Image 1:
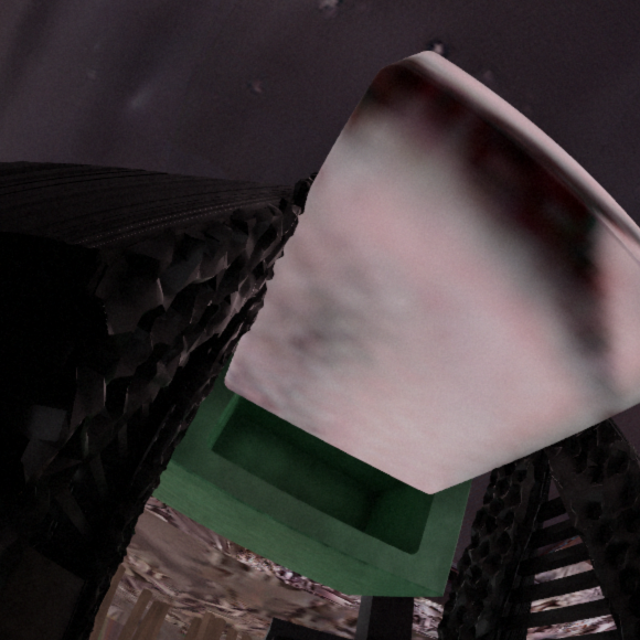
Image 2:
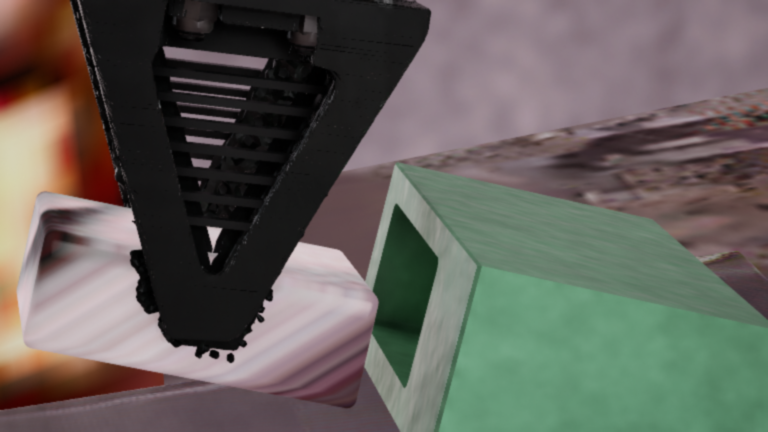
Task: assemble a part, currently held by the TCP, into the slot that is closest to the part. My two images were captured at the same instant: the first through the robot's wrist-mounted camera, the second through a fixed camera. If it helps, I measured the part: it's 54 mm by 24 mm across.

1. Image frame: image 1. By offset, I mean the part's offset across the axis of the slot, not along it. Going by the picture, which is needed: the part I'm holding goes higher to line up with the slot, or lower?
lower

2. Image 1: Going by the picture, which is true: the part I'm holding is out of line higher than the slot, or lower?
higher

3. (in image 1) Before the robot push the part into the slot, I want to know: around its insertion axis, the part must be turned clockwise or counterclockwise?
Clockwise

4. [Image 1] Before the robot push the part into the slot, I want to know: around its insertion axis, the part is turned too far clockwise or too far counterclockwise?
Too far counterclockwise

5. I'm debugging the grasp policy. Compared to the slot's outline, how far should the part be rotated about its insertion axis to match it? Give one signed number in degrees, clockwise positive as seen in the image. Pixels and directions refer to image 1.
3°

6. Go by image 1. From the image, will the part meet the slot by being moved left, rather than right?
No
